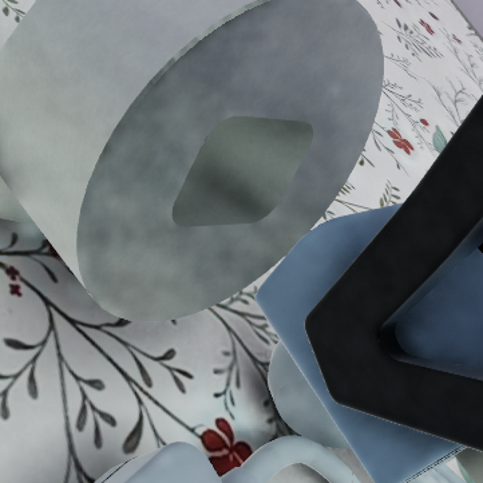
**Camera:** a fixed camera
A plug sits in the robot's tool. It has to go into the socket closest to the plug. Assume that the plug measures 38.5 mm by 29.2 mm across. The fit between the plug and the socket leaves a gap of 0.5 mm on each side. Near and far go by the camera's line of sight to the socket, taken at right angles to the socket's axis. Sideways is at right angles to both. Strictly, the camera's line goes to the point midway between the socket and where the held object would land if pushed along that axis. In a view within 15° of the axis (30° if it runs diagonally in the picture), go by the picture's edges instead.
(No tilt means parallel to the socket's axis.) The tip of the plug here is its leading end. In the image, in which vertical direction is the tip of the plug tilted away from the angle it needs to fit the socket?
Up
